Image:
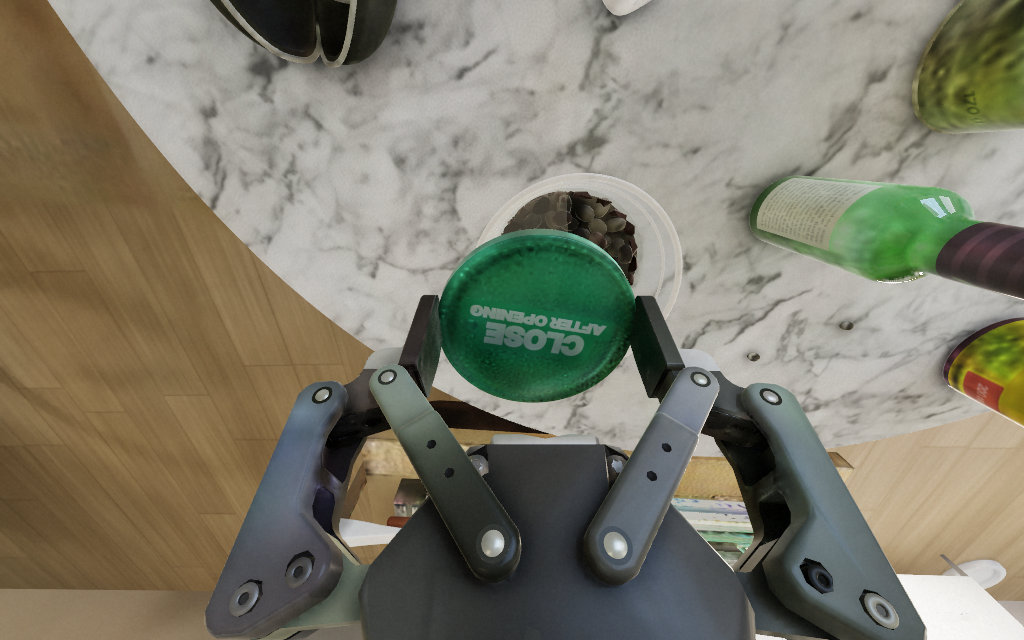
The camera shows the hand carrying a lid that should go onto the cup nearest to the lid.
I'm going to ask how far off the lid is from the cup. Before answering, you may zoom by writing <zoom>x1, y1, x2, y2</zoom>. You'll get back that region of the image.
<zoom>380, 40, 840, 500</zoom>
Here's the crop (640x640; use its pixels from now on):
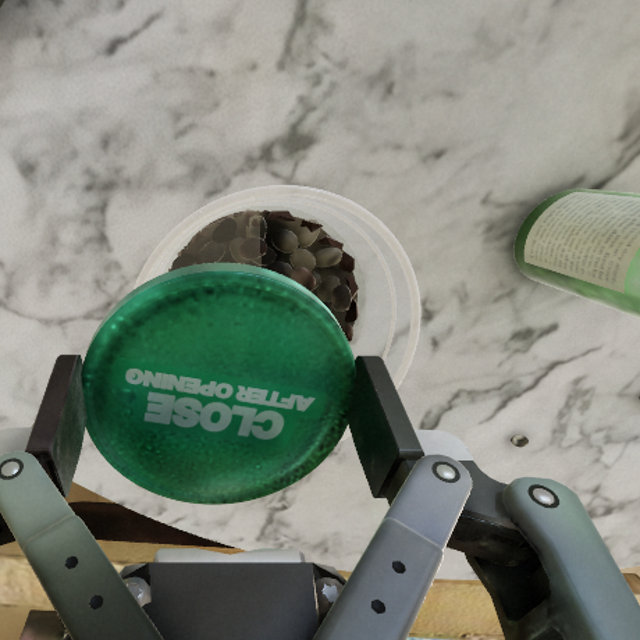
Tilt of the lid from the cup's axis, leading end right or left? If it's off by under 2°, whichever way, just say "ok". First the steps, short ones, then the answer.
Leading end at [215, 394]
10 mm back along its center line: [217, 412]
If it were straight, that would be at [217, 409]
The difference has a component of 0.6 px left
At about 3.27 px/mm, that's 0.6 / 3.27 = 0.2 mm
Its tail end leans asin(0.2 / 10) = 1° that way, so its leading end points right
Answer: ok
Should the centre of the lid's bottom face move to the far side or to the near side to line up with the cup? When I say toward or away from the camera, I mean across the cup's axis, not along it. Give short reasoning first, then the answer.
Leading end at [215, 394], cup at [271, 344]
Gap along the axis ≈ 11.1 mm
Pushed straight on, it lands at [214, 379]
Its miss has a component of 21.5 px to the far side
Scale that way ≈ 2.7 px/mm
Offset = 21.5 / 2.7 = 8.0 mm
Answer: near side
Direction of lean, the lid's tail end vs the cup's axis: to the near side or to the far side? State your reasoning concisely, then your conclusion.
Leading end at [215, 394]
10 mm back along its center line: [217, 412]
If it were straight, that would be at [217, 409]
The difference has a component of 2.8 px to the far side
At about 2.87 px/mm, that's 2.8 / 2.87 = 1.0 mm
Its tail end leans asin(1.0 / 10) = 6° that way, so its leading end points to the near side
Answer: far side
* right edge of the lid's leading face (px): [352, 364]
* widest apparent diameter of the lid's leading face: 270 px
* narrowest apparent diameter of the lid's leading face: 228 px
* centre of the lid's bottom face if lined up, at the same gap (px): [276, 357]
